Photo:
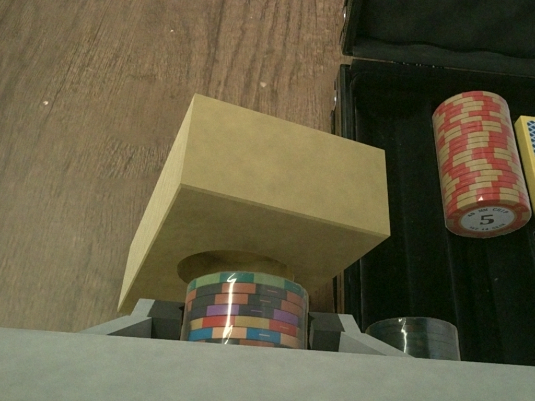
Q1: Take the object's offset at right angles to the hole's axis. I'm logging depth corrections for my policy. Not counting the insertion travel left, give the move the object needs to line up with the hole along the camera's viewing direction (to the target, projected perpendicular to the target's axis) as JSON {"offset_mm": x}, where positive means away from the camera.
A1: {"offset_mm": 8.0}
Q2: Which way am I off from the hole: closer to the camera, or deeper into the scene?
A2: Closer to the camera.
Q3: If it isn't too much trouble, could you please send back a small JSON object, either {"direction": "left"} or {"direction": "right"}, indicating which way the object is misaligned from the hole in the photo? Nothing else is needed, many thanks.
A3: {"direction": "right"}
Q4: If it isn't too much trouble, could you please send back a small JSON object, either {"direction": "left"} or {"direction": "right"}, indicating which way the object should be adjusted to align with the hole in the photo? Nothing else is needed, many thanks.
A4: {"direction": "left"}
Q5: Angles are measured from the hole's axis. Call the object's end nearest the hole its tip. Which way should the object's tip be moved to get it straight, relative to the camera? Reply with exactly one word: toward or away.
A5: away
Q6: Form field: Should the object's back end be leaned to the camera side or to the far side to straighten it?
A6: The back end should be leaned 2° to the camera side.
